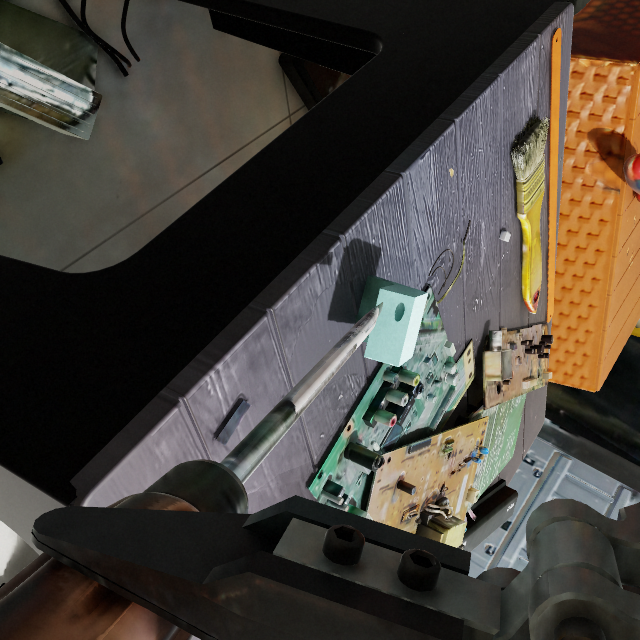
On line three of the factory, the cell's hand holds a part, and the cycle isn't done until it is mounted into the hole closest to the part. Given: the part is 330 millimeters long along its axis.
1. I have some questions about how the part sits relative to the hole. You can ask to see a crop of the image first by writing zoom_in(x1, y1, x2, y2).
zoom_in(320, 240, 420, 340)
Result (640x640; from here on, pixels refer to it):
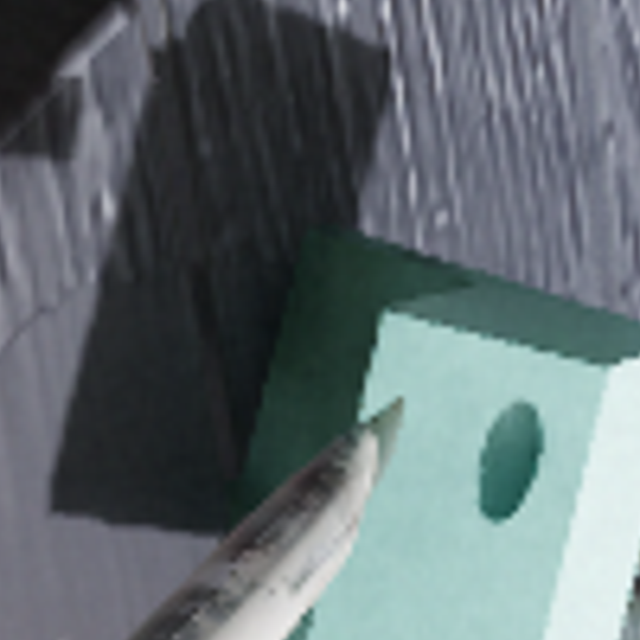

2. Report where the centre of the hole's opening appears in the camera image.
(509, 461)

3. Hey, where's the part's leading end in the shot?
(393, 433)

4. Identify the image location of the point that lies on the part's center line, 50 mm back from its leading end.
(266, 574)

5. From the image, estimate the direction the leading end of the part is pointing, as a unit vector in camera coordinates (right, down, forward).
[0.24, -0.20, 0.95]

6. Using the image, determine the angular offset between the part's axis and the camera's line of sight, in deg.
14.2 deg

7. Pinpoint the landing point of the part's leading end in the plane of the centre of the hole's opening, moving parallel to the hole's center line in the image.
(425, 422)

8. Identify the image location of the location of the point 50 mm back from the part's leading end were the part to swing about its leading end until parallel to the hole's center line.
(212, 497)

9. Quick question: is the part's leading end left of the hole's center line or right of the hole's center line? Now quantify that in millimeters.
left, 7 mm

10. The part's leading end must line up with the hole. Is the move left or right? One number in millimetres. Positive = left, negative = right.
-7

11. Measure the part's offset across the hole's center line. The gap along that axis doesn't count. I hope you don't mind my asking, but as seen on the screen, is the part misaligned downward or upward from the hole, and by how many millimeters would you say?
Upward, 3 mm

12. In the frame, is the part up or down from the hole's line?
It's up from the line in the frame.

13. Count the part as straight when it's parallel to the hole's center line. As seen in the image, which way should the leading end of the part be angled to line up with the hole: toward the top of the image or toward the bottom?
bottom

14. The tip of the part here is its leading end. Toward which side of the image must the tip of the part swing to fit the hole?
Right

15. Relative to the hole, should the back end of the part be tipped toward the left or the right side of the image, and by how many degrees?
Toward the left side, 4.1 degrees
